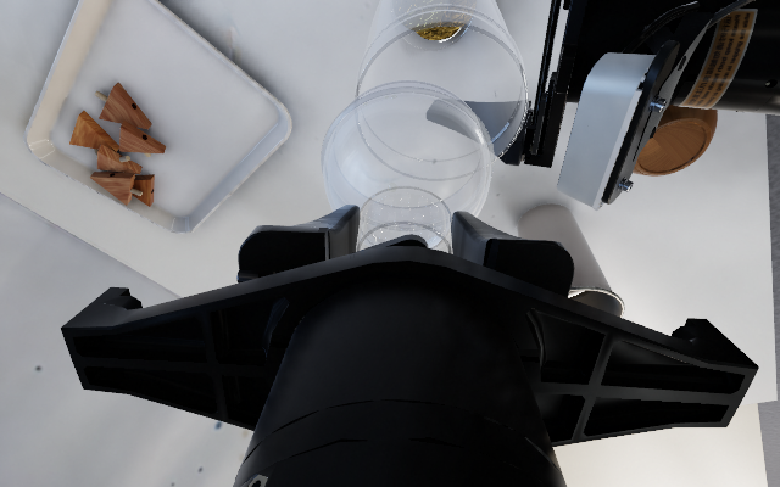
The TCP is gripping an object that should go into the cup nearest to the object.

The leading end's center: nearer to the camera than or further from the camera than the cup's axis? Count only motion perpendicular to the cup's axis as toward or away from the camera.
further
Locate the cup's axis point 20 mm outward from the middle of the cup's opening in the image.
x=441, y=136
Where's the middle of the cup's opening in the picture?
x=439, y=114
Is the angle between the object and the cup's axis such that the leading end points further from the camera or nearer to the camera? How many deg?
further, 1°
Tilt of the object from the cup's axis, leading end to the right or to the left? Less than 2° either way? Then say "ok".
ok
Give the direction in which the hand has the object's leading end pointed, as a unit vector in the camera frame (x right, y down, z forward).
[0.05, -0.72, 0.69]
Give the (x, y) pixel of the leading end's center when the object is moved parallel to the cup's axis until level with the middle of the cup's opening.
x=407, y=149
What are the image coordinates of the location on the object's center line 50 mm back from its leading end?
x=405, y=216
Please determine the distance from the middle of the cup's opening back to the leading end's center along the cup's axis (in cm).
0.2 cm
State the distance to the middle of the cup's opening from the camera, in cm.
21.5 cm
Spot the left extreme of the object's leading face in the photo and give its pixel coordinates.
x=333, y=154
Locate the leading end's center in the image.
x=407, y=152
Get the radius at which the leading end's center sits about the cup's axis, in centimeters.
2.6 cm
